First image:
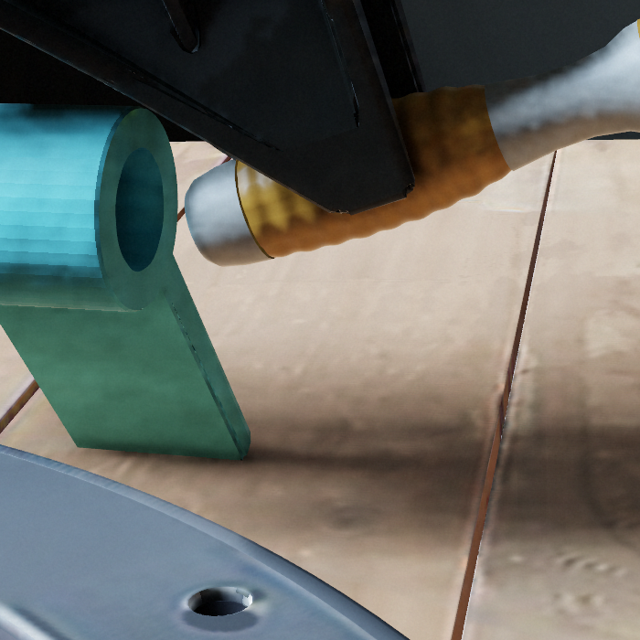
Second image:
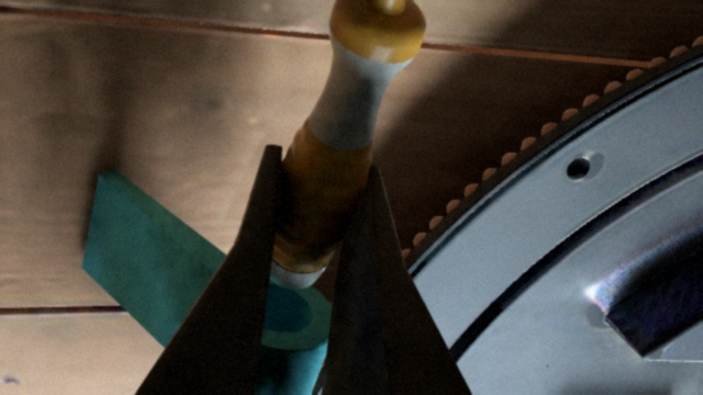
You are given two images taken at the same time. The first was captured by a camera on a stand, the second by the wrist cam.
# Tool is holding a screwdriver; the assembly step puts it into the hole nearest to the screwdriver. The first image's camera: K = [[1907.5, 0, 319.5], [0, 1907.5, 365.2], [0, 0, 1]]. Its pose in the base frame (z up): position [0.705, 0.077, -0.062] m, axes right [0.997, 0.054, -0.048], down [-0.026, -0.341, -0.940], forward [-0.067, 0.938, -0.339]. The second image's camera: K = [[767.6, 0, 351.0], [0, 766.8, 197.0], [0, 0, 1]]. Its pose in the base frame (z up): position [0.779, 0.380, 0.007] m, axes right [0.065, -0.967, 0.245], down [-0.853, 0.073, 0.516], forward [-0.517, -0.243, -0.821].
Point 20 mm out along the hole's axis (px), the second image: x=298, y=238
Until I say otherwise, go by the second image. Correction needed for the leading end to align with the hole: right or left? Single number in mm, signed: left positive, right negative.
0.4
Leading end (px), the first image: x=197, y=227
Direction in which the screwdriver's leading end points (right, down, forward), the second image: [-0.27, 0.65, 0.71]
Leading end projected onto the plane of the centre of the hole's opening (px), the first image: x=138, y=224
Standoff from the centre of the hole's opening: 9.6 mm
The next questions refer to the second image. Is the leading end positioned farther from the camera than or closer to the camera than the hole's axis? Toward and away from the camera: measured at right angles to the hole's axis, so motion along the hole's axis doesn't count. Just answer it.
Farther
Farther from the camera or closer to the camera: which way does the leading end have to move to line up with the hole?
Closer
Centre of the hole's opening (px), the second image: x=275, y=306
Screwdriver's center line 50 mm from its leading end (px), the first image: x=513, y=123
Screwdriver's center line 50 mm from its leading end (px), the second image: x=343, y=119
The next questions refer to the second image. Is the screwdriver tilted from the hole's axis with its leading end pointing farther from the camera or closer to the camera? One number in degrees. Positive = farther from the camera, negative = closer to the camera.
19
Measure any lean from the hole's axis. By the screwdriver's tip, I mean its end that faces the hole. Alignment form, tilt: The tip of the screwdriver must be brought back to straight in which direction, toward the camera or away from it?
The tip must be brought back 19° toward the camera.
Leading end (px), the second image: x=289, y=270
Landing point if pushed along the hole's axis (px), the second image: x=278, y=302
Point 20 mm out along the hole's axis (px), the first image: x=265, y=214
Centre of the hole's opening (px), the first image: x=140, y=209
